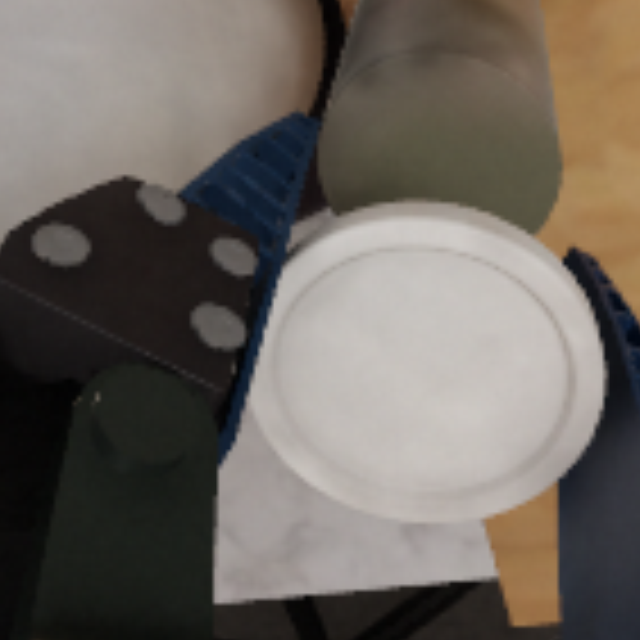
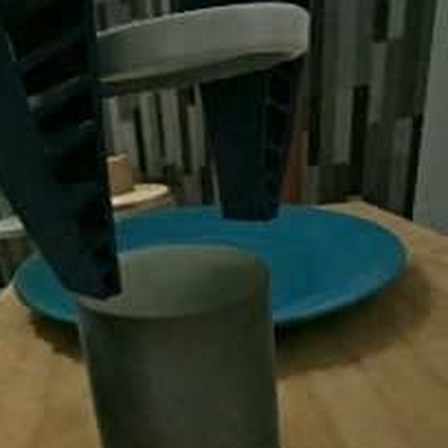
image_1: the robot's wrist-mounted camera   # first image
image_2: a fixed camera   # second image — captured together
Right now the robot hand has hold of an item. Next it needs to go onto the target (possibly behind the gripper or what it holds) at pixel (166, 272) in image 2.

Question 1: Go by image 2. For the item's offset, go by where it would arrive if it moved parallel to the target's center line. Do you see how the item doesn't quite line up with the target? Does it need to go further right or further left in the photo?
It needs to go further left.
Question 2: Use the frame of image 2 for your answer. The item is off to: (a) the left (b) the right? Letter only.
b
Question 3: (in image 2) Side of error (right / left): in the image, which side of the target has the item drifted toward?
Right
